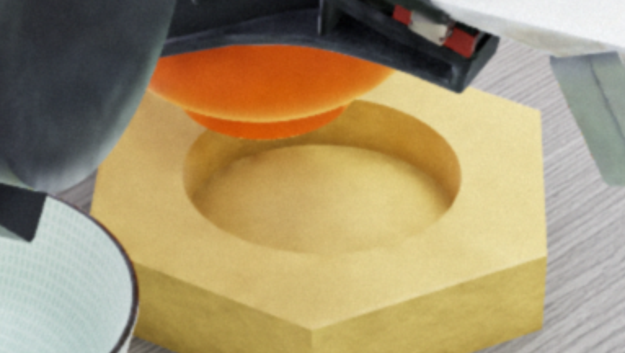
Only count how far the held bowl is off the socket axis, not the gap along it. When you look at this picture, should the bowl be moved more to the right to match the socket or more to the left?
right
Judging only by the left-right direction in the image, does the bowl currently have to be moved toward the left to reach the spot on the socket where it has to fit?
No
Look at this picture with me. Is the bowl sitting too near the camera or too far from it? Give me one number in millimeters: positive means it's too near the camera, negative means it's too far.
-10.6 mm
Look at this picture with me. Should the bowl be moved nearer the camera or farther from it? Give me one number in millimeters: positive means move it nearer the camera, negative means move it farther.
+10.6 mm
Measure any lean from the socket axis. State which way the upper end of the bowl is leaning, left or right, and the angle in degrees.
Left, 2 degrees
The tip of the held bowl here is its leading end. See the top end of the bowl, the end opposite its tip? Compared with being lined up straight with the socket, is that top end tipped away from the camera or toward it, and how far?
Toward the camera, 2 degrees.
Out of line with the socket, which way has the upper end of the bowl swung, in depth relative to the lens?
Toward the lens
